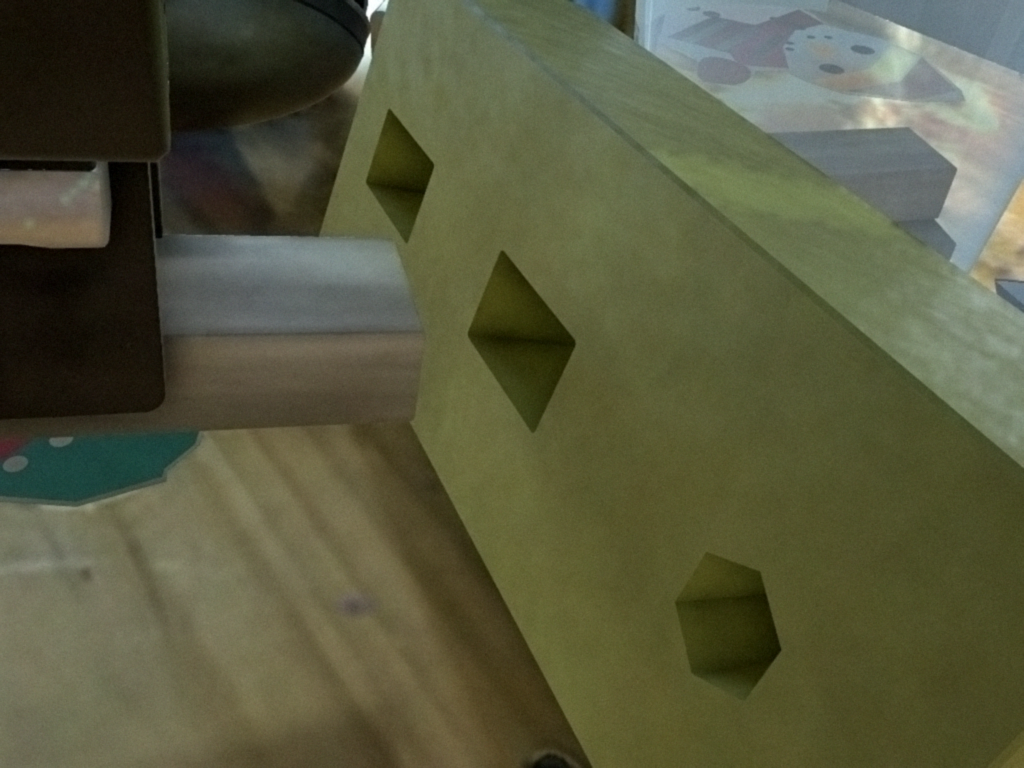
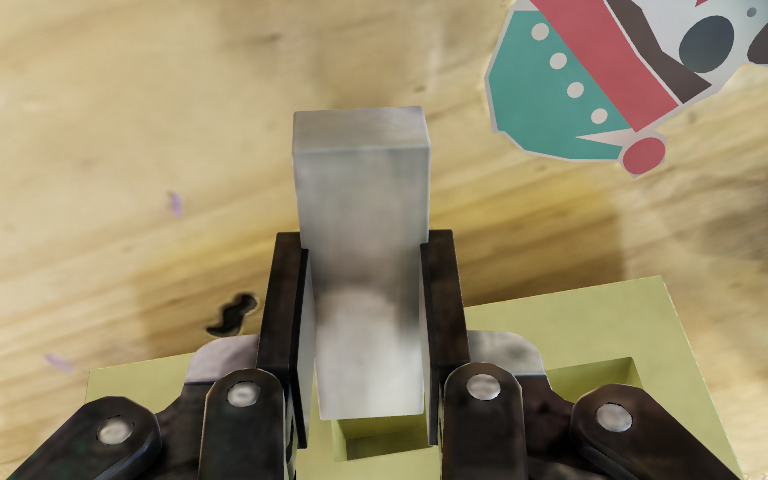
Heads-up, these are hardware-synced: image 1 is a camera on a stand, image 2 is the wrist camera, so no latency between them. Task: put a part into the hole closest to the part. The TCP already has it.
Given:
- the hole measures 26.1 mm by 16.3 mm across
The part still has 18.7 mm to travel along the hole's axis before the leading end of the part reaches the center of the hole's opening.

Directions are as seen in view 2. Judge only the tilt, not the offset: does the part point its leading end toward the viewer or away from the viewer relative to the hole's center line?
Toward
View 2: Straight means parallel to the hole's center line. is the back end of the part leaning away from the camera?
yes
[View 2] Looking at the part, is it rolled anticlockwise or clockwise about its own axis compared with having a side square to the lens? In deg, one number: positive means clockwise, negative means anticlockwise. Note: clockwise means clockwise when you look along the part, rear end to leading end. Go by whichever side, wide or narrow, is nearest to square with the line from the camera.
-1.2
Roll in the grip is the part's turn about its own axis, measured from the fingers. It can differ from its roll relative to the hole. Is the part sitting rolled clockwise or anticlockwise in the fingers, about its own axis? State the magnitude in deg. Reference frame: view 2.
Anticlockwise, 2.8°
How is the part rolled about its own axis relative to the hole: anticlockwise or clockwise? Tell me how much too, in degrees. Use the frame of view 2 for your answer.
Clockwise, 1.4°
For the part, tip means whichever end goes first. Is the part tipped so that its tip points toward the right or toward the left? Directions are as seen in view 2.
Its tip points toward the left.
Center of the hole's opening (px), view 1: [516, 338]
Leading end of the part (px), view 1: [404, 326]
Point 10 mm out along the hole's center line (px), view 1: [458, 332]
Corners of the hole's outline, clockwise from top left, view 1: [501, 248], [577, 342], [533, 435], [466, 334]
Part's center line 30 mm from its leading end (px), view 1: [177, 329]
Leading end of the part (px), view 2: [370, 394]
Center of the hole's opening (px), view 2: [380, 425]
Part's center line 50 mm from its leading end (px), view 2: [364, 234]
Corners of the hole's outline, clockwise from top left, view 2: [330, 405], [424, 389], [433, 447], [334, 462]
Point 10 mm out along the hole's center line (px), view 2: [375, 409]
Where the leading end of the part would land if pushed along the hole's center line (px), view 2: [381, 425]
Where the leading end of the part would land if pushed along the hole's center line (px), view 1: [516, 337]
